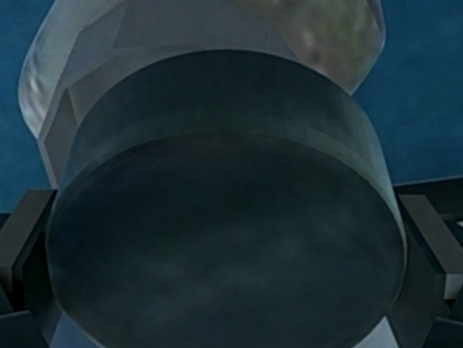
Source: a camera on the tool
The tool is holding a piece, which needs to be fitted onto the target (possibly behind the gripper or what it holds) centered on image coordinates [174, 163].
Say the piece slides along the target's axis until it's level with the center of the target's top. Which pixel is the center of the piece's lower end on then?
(228, 167)

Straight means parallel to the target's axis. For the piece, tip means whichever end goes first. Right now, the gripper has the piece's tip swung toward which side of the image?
Left

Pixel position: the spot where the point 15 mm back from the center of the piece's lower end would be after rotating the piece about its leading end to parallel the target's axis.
(220, 240)

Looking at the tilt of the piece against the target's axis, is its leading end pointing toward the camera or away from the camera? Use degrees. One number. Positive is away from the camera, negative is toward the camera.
+1

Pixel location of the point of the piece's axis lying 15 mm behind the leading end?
(226, 239)

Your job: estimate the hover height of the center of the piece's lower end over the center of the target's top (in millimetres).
6.0 mm

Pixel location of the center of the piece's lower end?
(226, 186)

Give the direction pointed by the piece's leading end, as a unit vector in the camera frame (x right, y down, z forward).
[0.01, -0.63, 0.78]

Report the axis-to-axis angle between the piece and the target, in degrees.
4 degrees
